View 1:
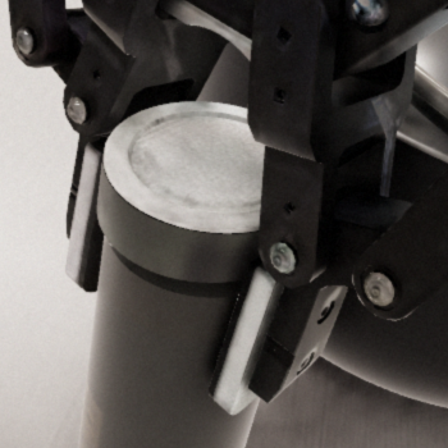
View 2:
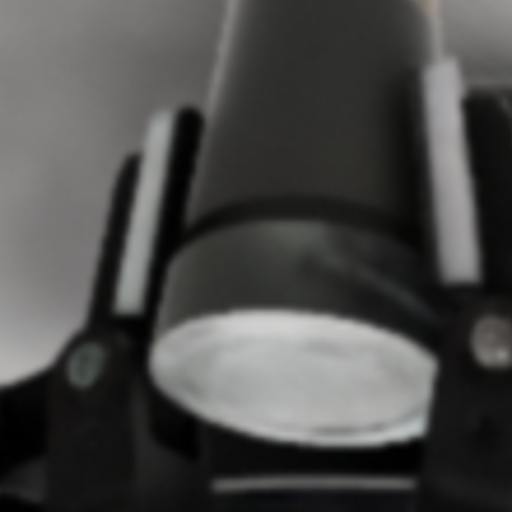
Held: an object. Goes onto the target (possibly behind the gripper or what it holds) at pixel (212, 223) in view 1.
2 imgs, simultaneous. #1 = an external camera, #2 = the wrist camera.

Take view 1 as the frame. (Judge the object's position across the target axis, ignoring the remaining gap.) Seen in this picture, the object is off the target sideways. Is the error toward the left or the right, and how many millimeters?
Toward the left, 1.6 mm
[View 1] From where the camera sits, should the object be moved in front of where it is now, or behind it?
behind
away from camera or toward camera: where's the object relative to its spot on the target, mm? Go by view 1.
toward camera, 1.1 mm
